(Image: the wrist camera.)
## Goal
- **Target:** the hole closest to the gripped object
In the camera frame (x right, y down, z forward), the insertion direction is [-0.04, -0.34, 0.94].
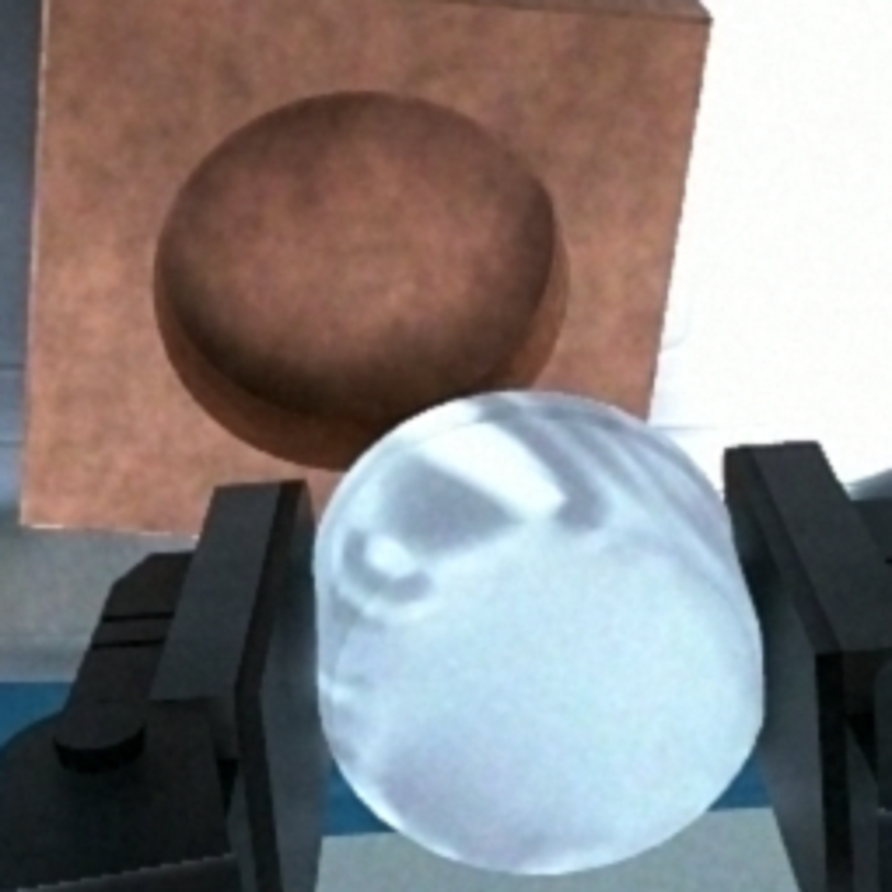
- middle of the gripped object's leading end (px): (523, 570)
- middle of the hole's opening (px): (361, 288)
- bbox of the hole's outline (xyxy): [153, 92, 569, 470]
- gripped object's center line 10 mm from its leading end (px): (530, 649)
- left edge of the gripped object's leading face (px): (314, 594)
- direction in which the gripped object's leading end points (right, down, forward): [0.02, -0.38, 0.92]
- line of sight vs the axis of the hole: 24°

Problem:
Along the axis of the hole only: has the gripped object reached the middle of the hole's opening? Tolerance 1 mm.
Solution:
no
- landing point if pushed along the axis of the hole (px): (486, 393)
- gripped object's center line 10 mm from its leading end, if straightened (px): (539, 644)

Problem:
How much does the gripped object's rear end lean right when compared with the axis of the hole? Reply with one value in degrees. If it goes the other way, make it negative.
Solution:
-4

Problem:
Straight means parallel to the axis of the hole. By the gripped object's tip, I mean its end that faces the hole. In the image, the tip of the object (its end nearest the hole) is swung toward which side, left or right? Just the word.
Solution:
right

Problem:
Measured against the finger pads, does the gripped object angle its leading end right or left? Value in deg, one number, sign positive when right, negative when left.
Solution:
0

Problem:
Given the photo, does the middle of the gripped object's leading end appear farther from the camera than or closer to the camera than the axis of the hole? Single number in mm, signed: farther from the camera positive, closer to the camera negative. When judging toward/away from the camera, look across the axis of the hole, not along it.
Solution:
12.0

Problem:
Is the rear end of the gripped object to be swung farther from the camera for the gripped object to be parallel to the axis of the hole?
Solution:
no

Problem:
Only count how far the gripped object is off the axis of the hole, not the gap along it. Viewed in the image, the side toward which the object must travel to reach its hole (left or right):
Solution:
Left

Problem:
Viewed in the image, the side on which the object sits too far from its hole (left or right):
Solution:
Right
